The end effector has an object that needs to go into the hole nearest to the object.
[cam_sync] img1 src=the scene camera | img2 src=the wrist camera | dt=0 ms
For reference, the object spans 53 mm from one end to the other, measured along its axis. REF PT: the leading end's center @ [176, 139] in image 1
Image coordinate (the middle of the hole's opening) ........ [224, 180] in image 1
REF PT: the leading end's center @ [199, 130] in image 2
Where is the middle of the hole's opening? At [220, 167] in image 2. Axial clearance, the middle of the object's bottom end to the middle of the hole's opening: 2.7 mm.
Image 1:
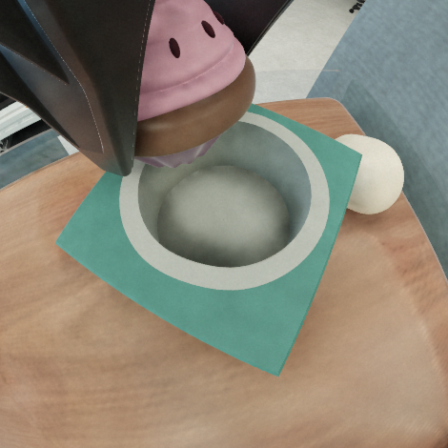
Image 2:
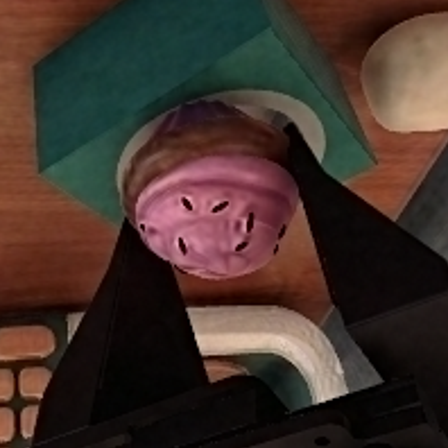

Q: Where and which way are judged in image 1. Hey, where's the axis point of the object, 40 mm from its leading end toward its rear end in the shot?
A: [153, 34]

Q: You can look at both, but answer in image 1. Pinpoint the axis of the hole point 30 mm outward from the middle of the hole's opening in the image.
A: [228, 109]

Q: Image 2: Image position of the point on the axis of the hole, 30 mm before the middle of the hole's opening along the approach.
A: [239, 239]

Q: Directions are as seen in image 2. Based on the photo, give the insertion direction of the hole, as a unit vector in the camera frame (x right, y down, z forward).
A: [-0.11, -0.79, 0.60]

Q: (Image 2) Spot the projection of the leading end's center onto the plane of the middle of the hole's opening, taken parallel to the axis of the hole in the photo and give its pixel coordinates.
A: [198, 124]

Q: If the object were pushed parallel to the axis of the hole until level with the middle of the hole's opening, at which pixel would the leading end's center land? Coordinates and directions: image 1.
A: [176, 144]

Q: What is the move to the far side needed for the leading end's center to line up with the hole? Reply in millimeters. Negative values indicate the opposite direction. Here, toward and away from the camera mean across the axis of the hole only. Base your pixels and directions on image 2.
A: +23.3

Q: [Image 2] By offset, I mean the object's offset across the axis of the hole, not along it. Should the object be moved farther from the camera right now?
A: Yes

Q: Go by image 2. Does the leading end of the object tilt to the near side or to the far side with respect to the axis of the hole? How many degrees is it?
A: Far side, 2.2 degrees

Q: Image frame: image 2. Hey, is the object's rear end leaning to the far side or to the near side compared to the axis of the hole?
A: Near side

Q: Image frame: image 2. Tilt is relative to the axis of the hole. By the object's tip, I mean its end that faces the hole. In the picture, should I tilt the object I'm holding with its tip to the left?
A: Yes

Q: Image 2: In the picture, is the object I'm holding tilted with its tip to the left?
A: No
